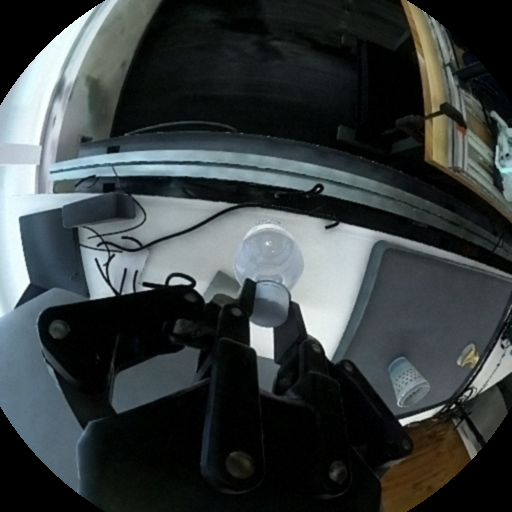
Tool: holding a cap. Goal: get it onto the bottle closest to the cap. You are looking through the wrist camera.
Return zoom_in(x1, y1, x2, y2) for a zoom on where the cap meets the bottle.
zoom_in(220, 230, 330, 340)
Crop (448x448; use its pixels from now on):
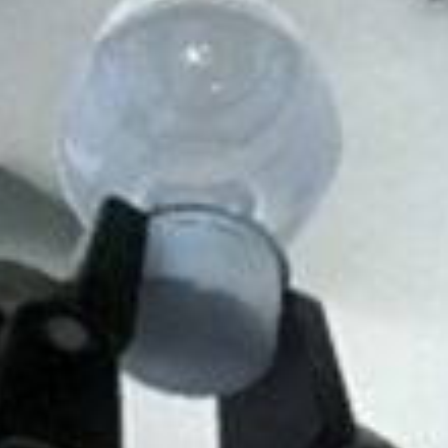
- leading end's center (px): [201, 267]
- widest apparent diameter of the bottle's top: 124 px
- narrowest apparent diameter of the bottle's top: 114 px
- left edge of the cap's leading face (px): [114, 258]
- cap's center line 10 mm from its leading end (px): [190, 312]
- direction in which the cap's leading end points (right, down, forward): [0.20, -0.52, 0.83]
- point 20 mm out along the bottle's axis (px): [199, 244]
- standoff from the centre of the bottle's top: 0.0316 m
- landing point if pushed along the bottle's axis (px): [200, 192]
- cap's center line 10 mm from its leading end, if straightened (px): [201, 297]
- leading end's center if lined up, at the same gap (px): [199, 276]
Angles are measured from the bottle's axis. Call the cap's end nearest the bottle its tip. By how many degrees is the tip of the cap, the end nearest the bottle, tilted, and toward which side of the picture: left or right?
9° to the right
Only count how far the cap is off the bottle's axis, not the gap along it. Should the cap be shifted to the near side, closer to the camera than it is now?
No
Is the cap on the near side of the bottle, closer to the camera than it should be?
Yes
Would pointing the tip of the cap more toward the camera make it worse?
Yes
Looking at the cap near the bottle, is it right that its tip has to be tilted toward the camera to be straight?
No
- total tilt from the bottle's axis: 18°
